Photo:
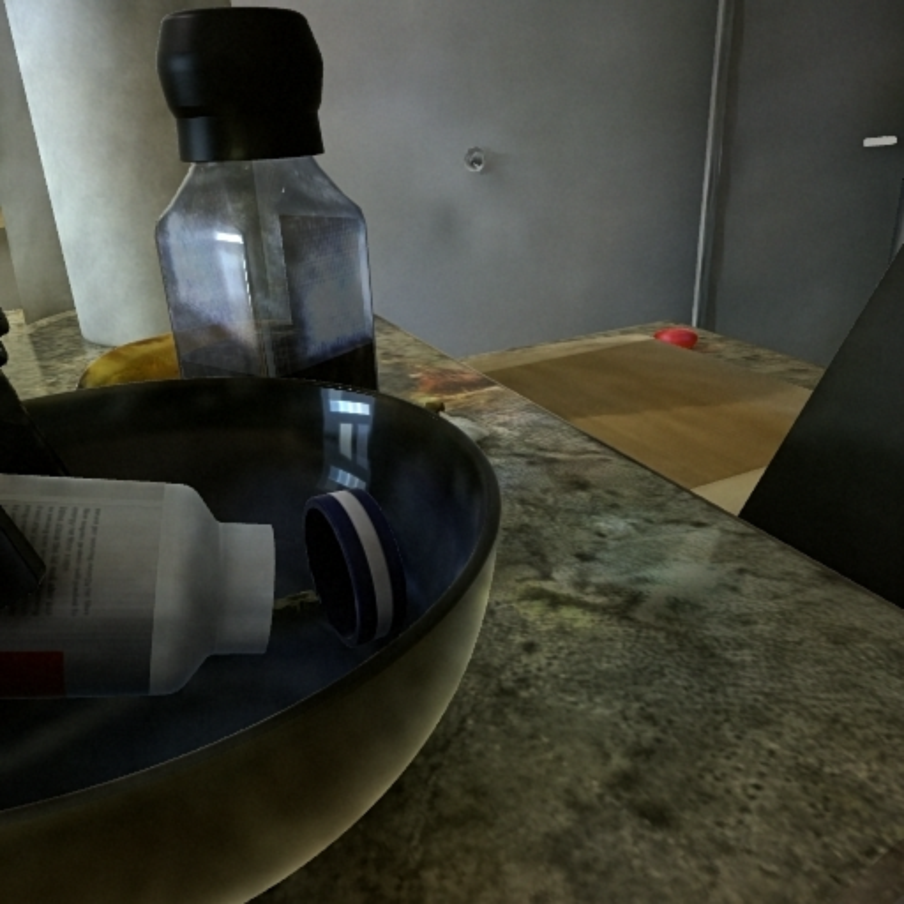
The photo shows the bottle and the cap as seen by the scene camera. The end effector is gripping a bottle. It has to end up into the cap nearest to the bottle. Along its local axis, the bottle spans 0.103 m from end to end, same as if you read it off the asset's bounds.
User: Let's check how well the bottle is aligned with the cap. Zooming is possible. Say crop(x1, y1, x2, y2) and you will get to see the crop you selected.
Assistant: crop(0, 270, 510, 780)
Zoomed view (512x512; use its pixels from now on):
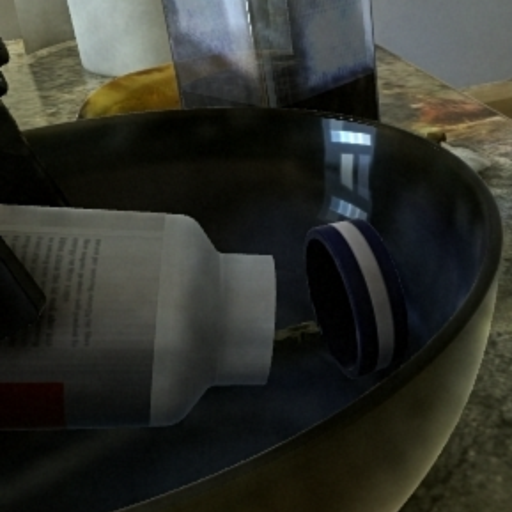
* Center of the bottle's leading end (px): (267, 319)

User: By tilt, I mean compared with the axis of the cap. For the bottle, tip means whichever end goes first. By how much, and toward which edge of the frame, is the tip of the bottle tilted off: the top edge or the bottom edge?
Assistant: 18° toward the bottom edge

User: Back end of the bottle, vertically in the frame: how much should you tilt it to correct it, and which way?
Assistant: 18°, down
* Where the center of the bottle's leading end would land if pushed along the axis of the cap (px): (327, 300)
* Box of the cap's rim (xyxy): [306, 238, 357, 370]
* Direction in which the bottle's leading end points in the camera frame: [0.94, 0.07, 0.32]
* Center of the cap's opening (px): (330, 303)

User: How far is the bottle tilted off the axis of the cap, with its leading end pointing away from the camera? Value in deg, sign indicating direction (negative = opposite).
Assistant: -4
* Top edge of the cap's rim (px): (311, 238)
